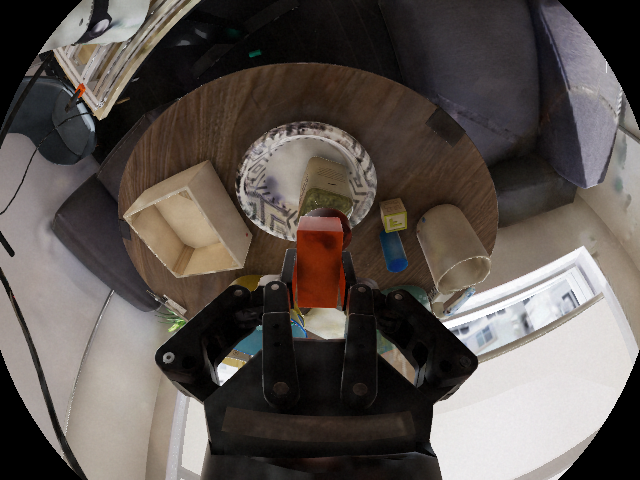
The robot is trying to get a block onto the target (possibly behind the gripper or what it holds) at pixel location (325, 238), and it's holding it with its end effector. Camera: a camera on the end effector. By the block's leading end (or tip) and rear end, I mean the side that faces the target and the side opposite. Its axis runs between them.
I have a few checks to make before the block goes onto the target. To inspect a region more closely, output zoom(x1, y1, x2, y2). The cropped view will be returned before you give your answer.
zoom(240, 190, 370, 320)
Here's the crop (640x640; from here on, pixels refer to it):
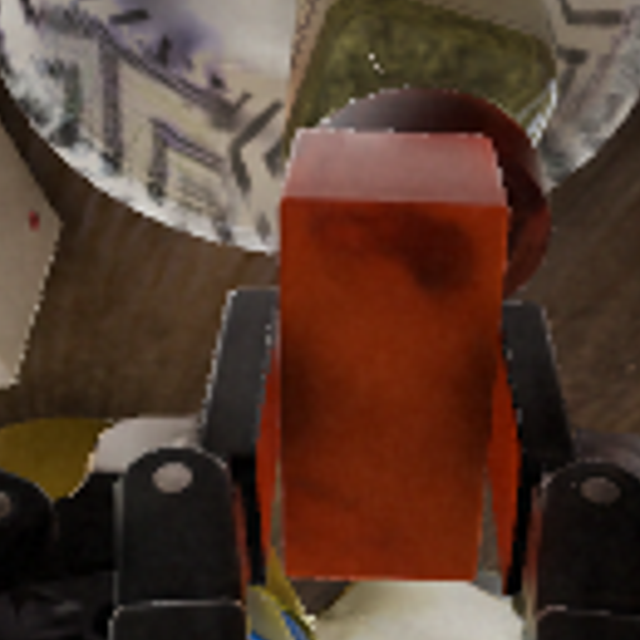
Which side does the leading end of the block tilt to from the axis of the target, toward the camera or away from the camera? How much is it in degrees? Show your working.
If it were straight, the block would be seen about 47° from end-on
It's seen about 27° from end-on
Its rear end leans 47 - 27 = 20° toward the camera, so its leading end points away from the camera
Answer: away, 20°
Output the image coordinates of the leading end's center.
(386, 312)
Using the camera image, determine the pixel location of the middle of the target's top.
(420, 237)
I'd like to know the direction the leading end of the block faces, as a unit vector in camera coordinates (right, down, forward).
[0.00, -0.40, 0.92]
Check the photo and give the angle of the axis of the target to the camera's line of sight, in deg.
44°
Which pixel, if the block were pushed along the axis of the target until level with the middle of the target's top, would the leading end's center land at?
(387, 237)
